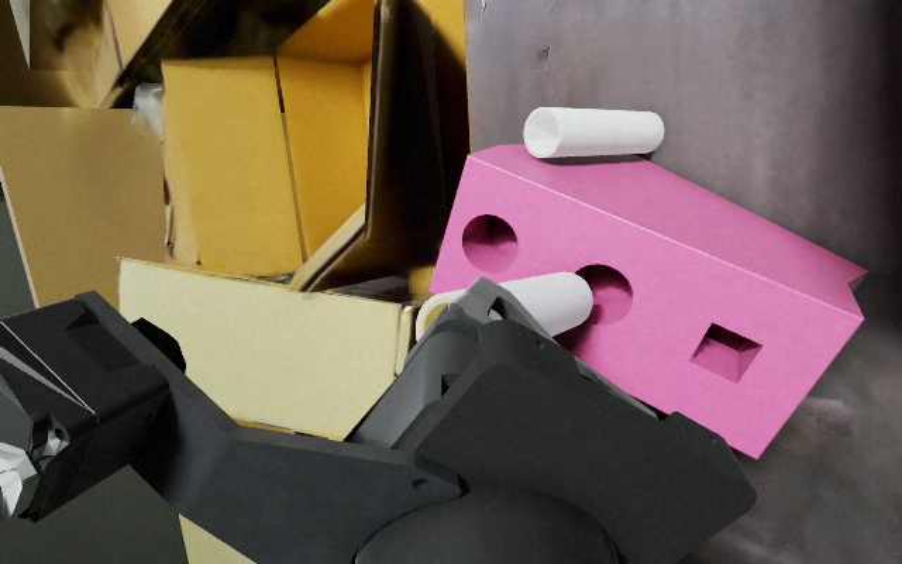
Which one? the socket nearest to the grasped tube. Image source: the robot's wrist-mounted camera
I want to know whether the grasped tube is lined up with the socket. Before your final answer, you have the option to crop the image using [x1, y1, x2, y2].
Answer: [410, 180, 660, 430]
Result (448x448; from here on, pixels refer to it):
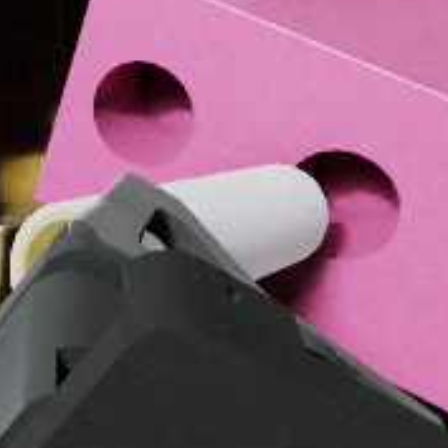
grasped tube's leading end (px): (278, 214)
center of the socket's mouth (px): (339, 206)
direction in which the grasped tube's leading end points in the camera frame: [0.54, -0.08, 0.84]
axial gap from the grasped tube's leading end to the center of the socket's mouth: 11 mm
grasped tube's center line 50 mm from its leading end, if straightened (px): (222, 286)
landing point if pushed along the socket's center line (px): (289, 200)

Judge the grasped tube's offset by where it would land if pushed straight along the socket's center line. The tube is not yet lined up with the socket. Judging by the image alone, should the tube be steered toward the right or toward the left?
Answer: Toward the right

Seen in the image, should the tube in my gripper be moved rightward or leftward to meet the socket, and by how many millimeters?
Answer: Rightward, 15 mm

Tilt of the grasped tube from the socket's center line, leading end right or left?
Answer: right

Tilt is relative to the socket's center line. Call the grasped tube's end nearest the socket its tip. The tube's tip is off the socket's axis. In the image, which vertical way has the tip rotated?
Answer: Down
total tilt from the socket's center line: 15.1°
